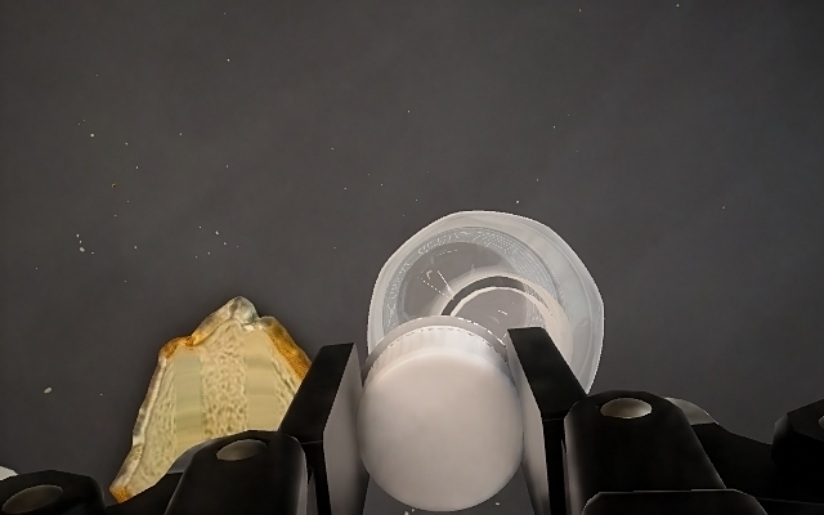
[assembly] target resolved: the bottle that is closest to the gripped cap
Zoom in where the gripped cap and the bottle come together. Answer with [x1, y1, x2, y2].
[280, 165, 630, 515]
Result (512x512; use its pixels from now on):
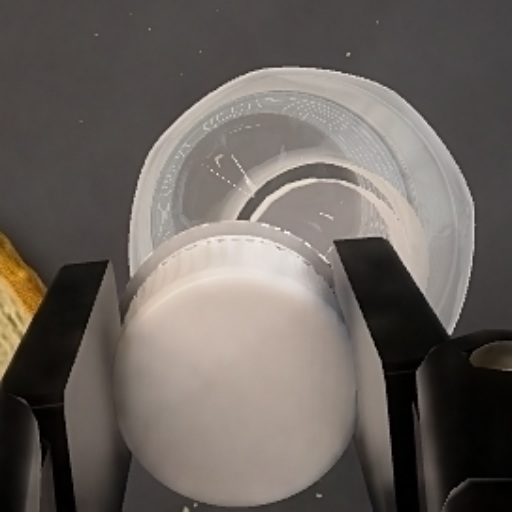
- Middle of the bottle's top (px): [327, 262]
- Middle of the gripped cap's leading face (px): [235, 335]
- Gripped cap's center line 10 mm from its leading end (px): [235, 368]
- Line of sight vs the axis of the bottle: 8°
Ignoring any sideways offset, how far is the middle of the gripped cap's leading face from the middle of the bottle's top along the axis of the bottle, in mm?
Can't tell exactly from nearly end-on: roughly 16 to 32 mm. A side view would help.
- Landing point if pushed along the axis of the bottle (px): [232, 311]
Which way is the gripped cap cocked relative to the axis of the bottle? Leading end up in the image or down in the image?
Up
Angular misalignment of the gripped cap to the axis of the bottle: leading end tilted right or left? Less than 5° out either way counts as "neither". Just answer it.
neither
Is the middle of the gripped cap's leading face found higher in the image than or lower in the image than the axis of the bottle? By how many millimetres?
6.5 mm lower
